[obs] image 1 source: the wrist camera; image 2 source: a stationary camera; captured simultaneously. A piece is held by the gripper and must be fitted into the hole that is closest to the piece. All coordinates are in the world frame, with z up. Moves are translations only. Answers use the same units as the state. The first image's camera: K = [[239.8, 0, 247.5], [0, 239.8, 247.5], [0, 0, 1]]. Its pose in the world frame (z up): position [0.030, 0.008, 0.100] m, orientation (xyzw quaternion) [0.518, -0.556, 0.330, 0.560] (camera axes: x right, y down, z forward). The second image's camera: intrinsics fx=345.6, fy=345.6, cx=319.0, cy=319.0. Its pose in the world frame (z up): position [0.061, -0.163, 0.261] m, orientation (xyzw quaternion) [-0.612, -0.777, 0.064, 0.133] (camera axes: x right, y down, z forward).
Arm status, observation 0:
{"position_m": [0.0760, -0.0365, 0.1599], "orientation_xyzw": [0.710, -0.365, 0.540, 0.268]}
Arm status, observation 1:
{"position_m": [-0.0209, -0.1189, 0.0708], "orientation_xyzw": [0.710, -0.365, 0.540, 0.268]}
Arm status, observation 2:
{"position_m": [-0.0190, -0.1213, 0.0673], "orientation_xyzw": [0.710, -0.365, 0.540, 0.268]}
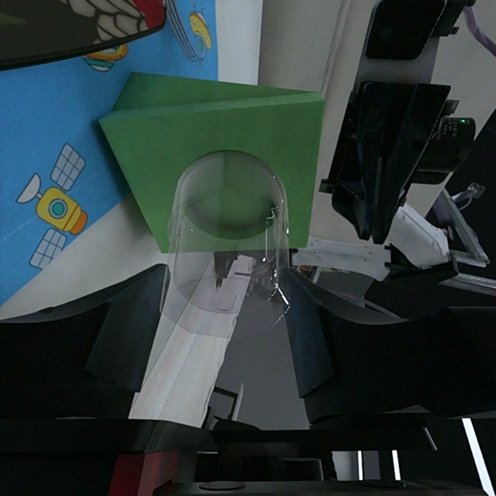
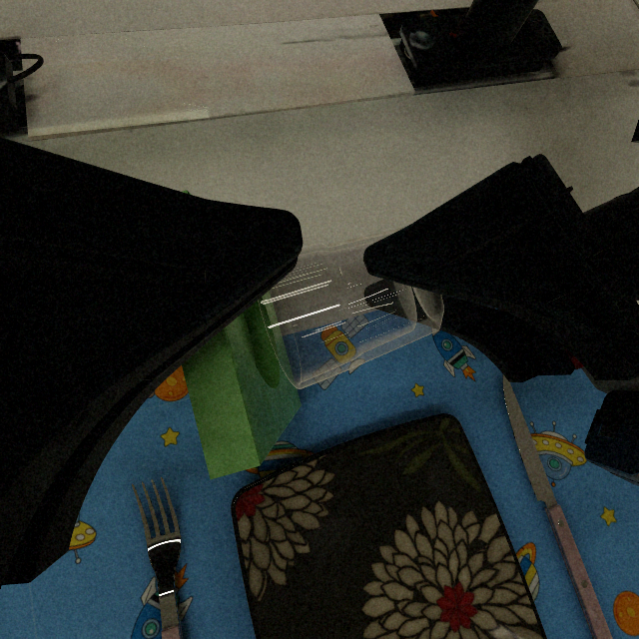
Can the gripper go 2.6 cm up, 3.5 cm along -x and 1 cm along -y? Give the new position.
[-0.0540, -0.1313, 0.0933]

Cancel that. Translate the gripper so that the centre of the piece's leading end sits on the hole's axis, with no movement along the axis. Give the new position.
[-0.0239, -0.1236, 0.0661]
